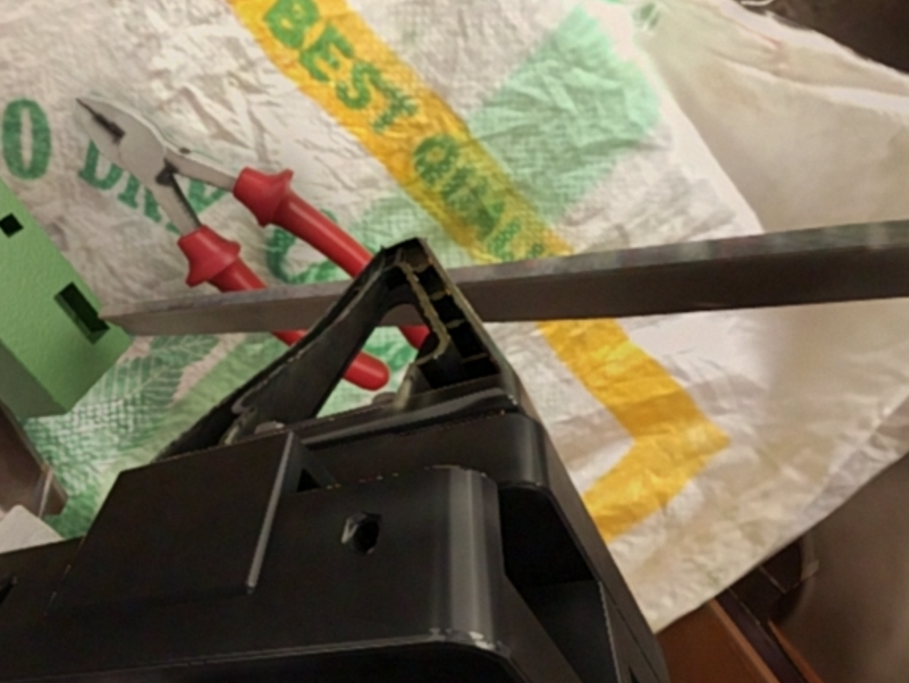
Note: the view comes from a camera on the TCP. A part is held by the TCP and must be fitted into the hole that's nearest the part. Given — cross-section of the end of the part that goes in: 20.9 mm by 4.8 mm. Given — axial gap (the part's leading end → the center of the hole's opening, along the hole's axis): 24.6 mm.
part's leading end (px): x=122, y=322
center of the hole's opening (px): x=82, y=313
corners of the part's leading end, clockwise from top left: x=102, y=306, x=146, y=326, x=141, y=337, x=97, y=317
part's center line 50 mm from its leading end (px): x=202, y=315
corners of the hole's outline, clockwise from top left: x=52, y=297, x=72, y=280, x=110, y=328, x=93, y=346
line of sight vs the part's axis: 31°
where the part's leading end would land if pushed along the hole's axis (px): x=84, y=330
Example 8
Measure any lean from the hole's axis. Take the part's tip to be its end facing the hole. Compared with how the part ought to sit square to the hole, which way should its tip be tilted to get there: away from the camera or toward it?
Toward it
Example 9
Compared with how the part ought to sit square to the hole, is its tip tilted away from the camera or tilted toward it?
Away from the camera
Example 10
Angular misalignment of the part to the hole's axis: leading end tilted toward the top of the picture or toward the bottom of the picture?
up
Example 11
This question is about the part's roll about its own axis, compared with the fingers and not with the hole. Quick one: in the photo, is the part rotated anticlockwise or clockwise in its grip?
It's rotated anticlockwise in its grip.
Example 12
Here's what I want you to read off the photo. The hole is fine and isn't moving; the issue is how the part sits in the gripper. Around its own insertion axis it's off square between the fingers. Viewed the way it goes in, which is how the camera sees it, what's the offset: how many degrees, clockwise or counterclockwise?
19 degrees counterclockwise
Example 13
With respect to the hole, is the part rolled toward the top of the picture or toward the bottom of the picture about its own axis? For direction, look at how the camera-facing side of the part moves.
down
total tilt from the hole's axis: 7°
